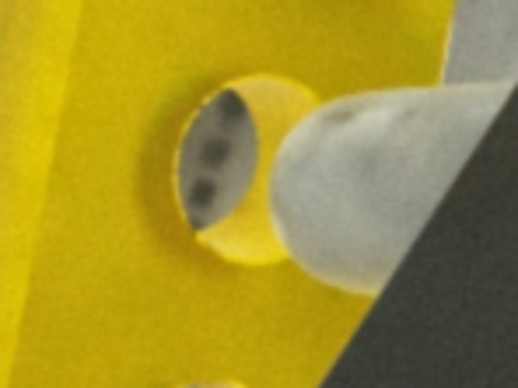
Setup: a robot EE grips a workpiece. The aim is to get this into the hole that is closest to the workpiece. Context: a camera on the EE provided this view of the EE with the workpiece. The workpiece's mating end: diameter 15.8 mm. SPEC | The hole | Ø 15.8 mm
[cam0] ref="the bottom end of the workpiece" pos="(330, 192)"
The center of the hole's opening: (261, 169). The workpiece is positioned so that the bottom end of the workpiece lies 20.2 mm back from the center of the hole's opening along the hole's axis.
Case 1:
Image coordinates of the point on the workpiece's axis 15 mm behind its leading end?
(432, 193)

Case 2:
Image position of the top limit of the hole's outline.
(282, 81)

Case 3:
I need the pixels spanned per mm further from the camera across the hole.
10.1

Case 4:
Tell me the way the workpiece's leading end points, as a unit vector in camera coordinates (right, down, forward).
[-0.56, 0.10, 0.82]

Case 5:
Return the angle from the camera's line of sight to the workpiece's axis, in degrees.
30.9°

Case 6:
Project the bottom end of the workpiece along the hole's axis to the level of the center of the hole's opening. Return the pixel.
(227, 168)

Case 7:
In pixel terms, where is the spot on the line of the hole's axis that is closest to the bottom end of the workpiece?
(367, 193)

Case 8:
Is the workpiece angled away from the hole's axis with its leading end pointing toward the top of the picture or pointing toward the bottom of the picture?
down

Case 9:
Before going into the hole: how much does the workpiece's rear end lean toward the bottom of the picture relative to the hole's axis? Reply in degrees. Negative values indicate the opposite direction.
-6.1

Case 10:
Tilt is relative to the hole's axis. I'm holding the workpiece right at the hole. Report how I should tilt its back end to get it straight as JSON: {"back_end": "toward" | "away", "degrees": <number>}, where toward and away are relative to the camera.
{"back_end": "toward", "degrees": 2.6}

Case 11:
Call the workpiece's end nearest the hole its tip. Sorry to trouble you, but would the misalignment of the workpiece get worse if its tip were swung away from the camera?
No

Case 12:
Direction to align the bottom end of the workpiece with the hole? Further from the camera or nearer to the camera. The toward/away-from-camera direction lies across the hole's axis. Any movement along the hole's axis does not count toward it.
further
